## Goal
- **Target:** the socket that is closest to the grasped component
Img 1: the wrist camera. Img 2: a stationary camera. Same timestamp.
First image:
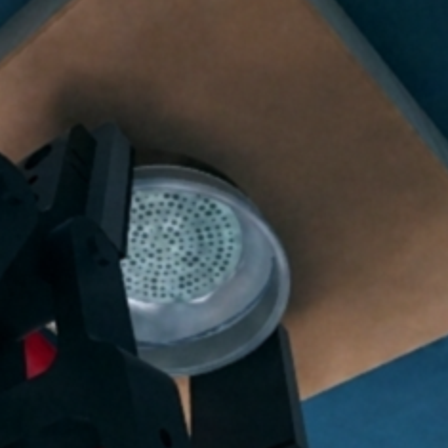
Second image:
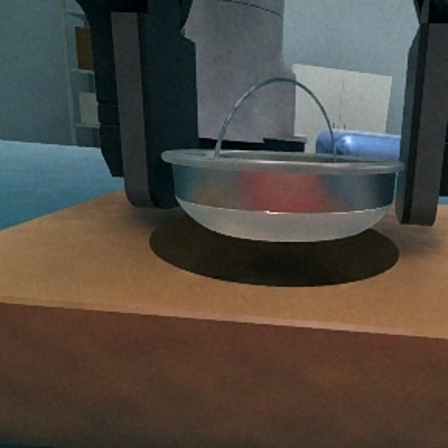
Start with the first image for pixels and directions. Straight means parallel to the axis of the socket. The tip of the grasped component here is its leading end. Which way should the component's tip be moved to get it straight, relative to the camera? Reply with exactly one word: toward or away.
toward
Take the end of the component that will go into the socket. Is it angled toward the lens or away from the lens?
Away from the lens
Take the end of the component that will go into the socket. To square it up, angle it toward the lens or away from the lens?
Toward the lens
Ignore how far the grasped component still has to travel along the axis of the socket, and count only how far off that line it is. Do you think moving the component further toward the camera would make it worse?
Yes
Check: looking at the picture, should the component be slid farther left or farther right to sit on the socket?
Farther left
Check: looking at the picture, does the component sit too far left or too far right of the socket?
Too far right
